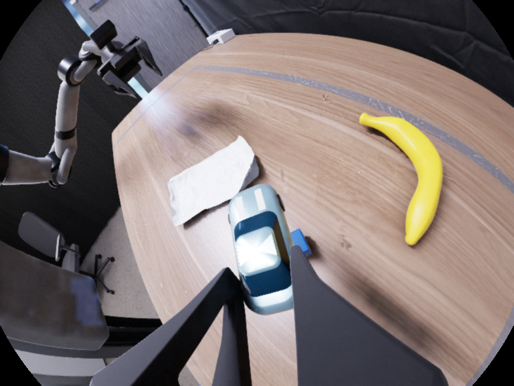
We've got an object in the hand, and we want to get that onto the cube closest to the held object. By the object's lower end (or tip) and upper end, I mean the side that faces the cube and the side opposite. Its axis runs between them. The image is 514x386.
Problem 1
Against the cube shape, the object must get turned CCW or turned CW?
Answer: CCW
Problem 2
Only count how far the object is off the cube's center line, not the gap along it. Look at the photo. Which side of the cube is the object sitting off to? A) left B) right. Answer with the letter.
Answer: B
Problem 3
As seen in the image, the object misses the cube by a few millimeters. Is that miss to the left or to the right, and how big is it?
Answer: To the right, 2.4 mm
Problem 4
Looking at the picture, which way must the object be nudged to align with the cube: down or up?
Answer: Up
